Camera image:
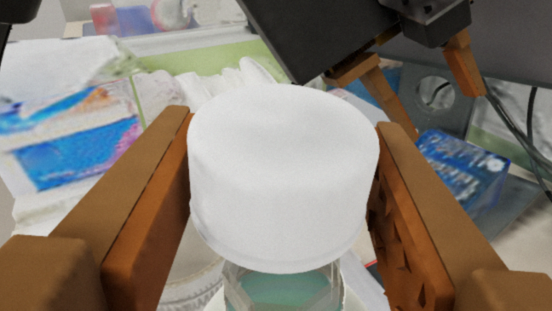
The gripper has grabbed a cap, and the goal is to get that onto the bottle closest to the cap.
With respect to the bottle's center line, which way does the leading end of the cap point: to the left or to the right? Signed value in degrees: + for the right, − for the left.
-5
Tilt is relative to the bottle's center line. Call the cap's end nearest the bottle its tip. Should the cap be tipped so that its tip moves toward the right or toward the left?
Its tip should move toward the right.
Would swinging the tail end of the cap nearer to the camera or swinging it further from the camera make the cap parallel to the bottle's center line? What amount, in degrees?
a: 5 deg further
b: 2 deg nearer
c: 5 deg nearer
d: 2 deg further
a
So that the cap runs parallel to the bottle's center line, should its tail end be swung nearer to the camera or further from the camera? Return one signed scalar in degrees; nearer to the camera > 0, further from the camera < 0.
-5
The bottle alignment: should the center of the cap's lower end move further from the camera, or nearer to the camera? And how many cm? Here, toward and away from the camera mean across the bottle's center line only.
0.2 cm further
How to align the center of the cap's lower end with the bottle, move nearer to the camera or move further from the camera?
Further
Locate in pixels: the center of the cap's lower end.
(277, 197)
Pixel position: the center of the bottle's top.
(282, 257)
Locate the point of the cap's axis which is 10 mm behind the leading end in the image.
(281, 153)
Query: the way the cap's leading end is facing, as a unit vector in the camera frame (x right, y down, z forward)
[-0.07, 0.83, 0.55]
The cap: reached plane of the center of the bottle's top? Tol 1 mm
No
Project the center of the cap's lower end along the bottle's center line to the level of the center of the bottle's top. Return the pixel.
(280, 263)
